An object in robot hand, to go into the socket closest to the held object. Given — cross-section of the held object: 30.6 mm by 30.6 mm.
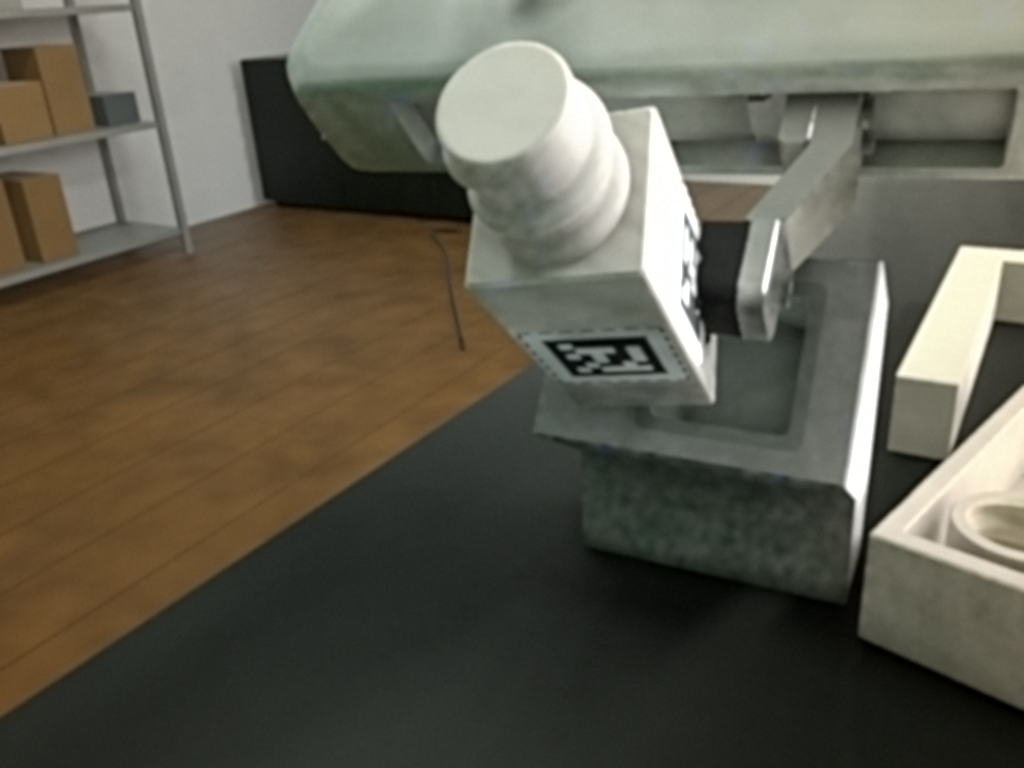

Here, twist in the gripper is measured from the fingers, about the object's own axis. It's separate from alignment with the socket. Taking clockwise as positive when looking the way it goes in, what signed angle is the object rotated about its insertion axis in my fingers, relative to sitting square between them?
-8°
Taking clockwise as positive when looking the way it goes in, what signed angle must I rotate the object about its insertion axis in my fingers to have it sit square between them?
8°
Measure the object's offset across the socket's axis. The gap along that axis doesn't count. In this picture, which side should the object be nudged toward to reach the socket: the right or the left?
It should be nudged toward the right.
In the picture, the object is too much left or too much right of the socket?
Too much left
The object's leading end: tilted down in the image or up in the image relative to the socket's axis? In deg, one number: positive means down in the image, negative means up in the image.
9
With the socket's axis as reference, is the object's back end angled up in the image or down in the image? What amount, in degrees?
9° up
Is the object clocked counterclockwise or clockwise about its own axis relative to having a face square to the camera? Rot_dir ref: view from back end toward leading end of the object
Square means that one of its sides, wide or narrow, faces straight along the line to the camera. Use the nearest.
clockwise
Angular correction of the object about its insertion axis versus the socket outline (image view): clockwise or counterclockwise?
clockwise
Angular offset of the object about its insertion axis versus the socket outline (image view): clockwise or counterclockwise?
counterclockwise
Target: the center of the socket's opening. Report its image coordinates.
(727, 357)
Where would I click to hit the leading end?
(647, 342)
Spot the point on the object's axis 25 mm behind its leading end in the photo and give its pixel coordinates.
(618, 294)
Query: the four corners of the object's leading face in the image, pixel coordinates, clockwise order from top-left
(587, 285), (718, 275), (714, 405), (578, 407)
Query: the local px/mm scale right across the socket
4.3
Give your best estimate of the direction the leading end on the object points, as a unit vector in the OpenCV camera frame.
[0.36, 0.33, 0.87]
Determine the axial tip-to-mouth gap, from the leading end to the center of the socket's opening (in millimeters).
20.9
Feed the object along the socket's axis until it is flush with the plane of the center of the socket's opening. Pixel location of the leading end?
(671, 361)
